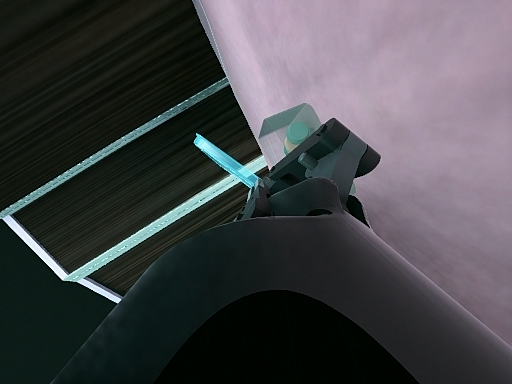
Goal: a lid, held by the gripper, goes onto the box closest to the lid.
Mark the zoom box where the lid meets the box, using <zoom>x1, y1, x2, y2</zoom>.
<zoom>100, 30, 380, 310</zoom>
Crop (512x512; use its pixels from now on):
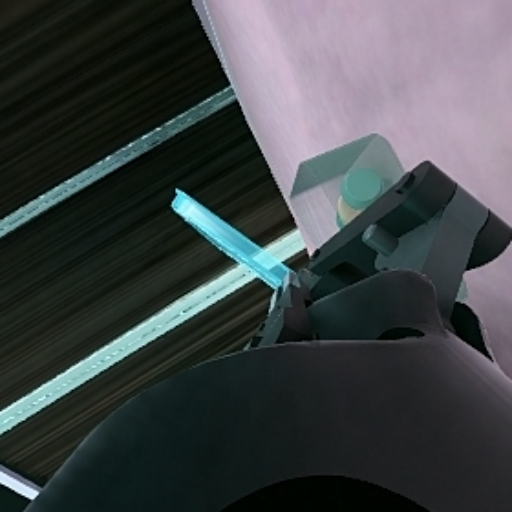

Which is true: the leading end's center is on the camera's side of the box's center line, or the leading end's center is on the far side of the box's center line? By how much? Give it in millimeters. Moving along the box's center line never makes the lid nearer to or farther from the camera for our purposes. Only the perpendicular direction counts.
Hard to tell from this view: somewhere between 1 mm to the camera's side and 22 mm to the far side. A closer look or another angle would help.

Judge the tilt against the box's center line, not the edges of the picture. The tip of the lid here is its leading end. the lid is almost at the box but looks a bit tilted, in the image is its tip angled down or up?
its tip is angled up.

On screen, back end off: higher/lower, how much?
Lower, 22°

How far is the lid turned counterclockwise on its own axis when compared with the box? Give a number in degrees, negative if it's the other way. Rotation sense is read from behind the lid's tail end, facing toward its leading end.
10

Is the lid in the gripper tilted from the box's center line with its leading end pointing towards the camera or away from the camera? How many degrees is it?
2° away

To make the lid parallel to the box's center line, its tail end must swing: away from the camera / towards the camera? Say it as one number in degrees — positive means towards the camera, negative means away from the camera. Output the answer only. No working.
-2

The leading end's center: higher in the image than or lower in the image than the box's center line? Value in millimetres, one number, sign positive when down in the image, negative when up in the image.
-23

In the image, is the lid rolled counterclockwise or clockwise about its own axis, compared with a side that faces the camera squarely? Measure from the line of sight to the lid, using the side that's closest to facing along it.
counterclockwise

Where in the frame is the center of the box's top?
(341,262)

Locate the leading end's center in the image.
(273,267)

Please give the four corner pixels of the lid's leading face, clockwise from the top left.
(165,179), (370,327), (338,321), (218,234)

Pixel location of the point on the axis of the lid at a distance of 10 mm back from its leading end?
(265,278)

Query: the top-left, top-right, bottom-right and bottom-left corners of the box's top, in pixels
(302,151), (423,358), (362,325), (288,200)

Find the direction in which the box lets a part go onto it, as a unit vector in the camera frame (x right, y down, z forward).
[0.85, -0.53, 0.01]

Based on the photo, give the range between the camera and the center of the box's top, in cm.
21.8 cm

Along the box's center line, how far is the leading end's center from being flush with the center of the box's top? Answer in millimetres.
44 mm

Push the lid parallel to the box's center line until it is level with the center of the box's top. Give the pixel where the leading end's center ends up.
(322,236)

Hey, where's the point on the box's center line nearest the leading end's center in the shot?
(290,294)
